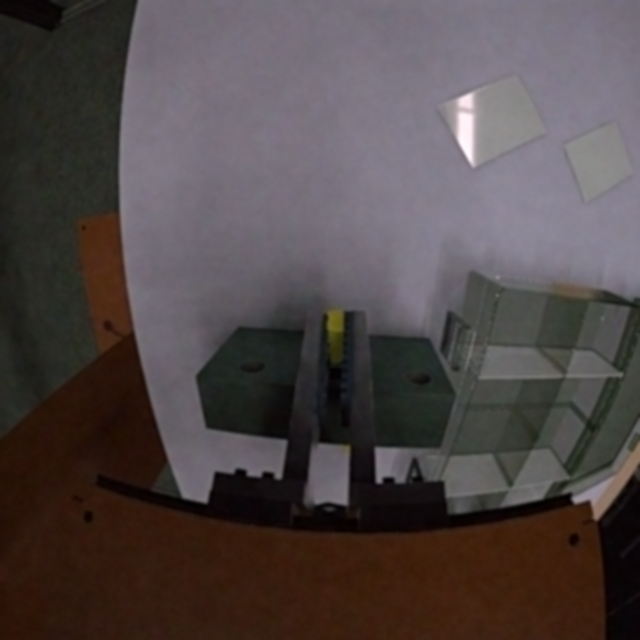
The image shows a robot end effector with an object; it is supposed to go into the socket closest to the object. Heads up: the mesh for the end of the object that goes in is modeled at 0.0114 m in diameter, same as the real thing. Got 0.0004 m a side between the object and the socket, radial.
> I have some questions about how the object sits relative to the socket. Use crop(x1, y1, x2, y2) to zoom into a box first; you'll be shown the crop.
crop(270, 270, 400, 400)
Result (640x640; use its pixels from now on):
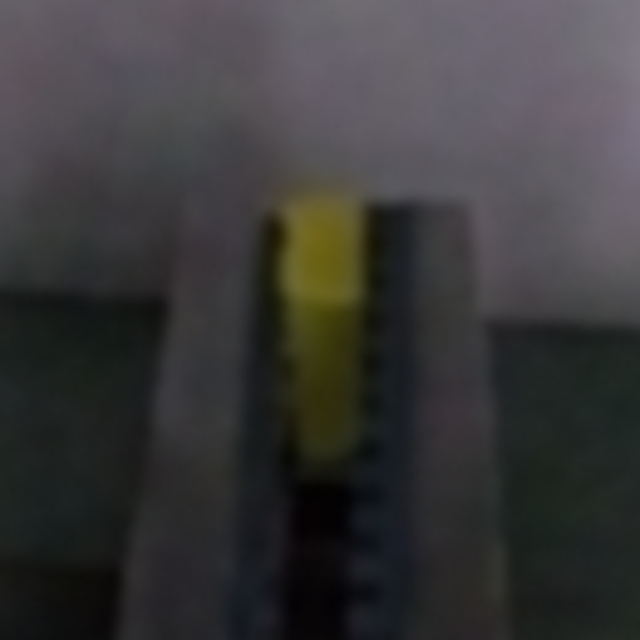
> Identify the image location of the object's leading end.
x=321, y=430
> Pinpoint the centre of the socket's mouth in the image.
x=318, y=508
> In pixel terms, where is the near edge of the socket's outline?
x=317, y=543
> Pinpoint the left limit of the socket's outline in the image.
x=252, y=505
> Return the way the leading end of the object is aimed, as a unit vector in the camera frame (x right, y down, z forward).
[0.00, 0.71, 0.70]
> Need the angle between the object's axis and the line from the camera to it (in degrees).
38.8°
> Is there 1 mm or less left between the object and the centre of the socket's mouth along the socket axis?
No
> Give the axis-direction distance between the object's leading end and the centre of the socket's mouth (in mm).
6.2 mm
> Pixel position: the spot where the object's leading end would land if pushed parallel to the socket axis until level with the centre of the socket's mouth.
x=318, y=487
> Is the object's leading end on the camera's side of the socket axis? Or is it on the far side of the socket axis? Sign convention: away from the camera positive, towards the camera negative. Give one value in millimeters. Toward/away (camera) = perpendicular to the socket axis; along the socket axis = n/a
3.9
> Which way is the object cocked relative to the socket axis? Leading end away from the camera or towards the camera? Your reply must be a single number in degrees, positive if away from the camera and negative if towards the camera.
23.6
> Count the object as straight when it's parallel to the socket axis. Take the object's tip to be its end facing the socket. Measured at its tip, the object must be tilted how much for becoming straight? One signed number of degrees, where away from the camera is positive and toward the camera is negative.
-23.6°
